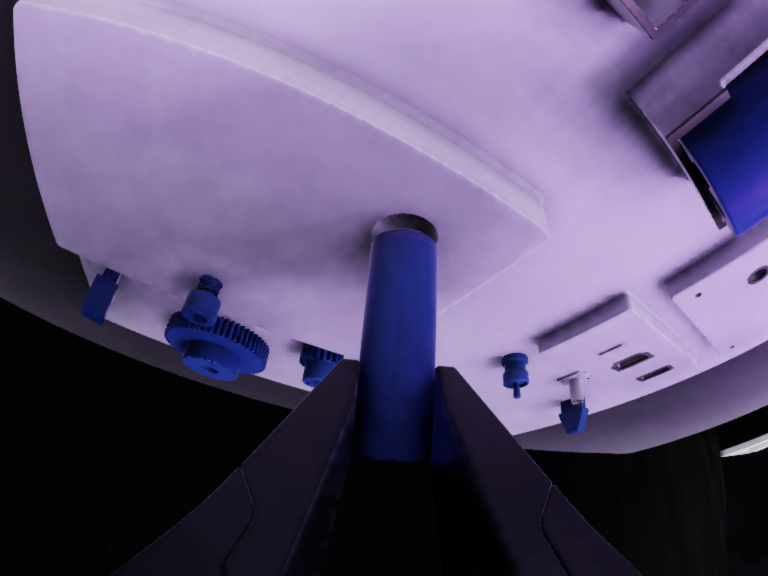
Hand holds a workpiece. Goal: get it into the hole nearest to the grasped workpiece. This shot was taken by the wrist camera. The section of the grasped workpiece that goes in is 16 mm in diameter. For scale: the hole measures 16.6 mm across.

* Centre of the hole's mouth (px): (404, 237)
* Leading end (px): (404, 246)
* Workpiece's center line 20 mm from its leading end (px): (399, 323)
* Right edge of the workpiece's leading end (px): (436, 248)
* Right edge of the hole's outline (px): (437, 239)
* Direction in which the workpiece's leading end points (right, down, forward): [0.08, -0.89, 0.44]
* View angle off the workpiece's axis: 57°
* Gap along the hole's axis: 0.51 cm
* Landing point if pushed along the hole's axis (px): (405, 231)
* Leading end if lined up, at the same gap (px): (403, 252)

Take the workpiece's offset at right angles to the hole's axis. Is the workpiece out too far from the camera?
No

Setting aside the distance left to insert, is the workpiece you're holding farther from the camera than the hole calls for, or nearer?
Nearer

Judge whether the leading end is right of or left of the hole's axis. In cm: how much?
0.00 cm

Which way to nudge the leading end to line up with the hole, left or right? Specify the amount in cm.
0.00 cm

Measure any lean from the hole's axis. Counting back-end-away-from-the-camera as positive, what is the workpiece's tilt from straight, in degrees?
8 degrees

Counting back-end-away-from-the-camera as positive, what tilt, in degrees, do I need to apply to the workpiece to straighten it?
-8 degrees

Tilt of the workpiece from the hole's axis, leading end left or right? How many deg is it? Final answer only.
1° left
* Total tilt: 8°
